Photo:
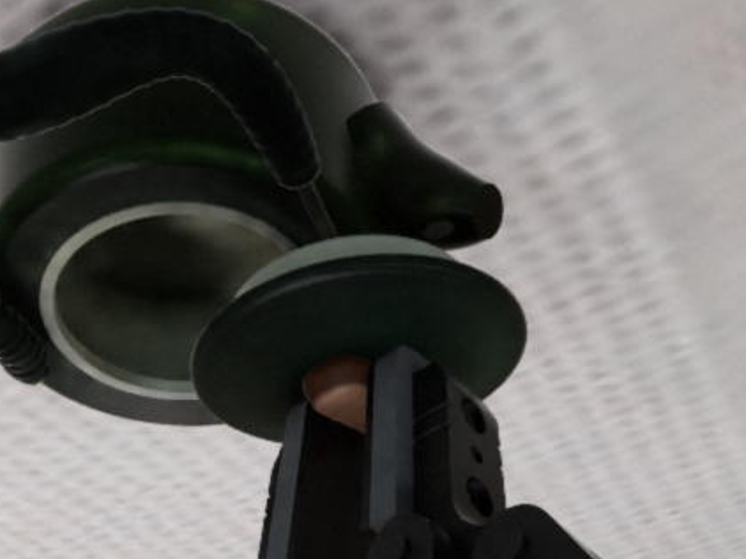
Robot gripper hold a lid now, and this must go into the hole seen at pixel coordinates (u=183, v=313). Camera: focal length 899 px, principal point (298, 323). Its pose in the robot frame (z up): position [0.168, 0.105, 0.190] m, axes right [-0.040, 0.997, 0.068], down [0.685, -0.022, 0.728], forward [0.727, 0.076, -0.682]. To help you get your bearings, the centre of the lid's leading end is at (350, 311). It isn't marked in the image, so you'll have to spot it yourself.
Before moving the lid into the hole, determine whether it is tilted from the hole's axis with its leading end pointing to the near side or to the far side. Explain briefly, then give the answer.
Leading end at (350, 311)
20 mm back along its center line: (365, 402)
If it were straight, that would be at (362, 393)
The difference has a component of 10.6 px to the far side
At about 3.52 px/mm, that's 10.6 / 3.52 = 3.0 mm
Its back end leans asin(3.0 / 20) = 9° that way, so its leading end points to the near side
Final answer: near side
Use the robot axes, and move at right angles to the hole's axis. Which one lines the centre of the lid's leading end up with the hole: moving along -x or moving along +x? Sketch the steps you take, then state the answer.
Move right ≈ -33.4 mm, along [-0.05, 1.00, 0.00]
Move to the far side ≈ 13.4 mm, along [1.00, 0.05, 0.00]
x: -33.4 × -0.05 + 13.4 × 1.0 = 15.1 mm
Final answer: +x
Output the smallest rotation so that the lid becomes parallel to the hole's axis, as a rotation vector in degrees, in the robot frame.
[2, -9, 0]
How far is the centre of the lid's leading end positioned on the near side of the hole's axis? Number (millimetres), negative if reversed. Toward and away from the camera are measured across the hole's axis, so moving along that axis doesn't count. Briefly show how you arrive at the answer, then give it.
Leading end at (350, 311), hole at (183, 313)
Gap along the axis ≈ 15.0 mm
Pushed straight in, it lands at (342, 258)
Its miss has a component of 46.1 px to the near side
Scale that way ≈ 3.45 px/mm
Offset = 46.1 / 3.45 = 13.4 mm
Final answer: 13.4
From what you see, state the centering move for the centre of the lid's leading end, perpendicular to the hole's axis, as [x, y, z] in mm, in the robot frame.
[15.0, -32.7, 0.0]
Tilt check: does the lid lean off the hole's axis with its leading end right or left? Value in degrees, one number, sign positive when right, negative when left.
-2
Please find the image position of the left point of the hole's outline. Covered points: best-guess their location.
(54, 320)
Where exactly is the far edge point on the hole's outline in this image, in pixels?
(195, 393)
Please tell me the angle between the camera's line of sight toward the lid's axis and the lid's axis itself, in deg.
55 deg
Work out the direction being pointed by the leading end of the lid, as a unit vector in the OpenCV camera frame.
[-0.10, -0.82, 0.56]
